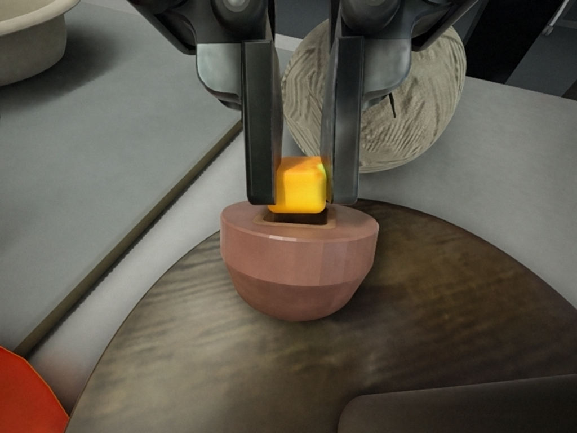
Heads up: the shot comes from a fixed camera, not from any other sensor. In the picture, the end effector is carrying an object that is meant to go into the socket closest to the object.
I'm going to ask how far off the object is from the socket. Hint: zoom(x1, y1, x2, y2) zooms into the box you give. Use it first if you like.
zoom(210, 120, 350, 260)
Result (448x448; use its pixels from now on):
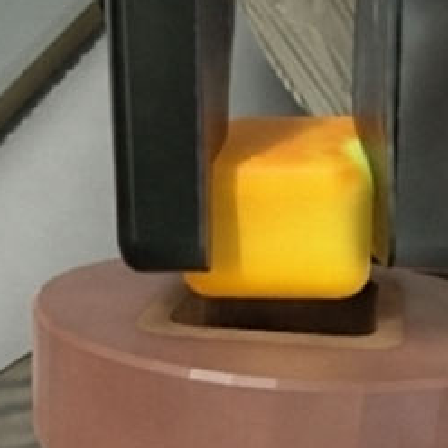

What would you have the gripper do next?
Swing the object's back end 4° to the right and 11° further from the camera, pivoting on its leading end. Then guide it straight in.

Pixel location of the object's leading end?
x=288, y=262

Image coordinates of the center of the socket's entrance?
x=285, y=298

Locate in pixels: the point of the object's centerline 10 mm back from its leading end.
x=289, y=160

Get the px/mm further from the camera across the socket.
2.5

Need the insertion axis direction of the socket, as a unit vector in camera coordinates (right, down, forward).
[-0.06, 0.96, 0.26]

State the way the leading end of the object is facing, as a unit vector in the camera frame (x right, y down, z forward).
[0.02, 0.90, 0.43]

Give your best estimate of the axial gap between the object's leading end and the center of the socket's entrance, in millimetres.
4 mm

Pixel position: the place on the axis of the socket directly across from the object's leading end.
x=287, y=262

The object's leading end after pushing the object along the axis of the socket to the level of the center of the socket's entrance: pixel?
x=285, y=298
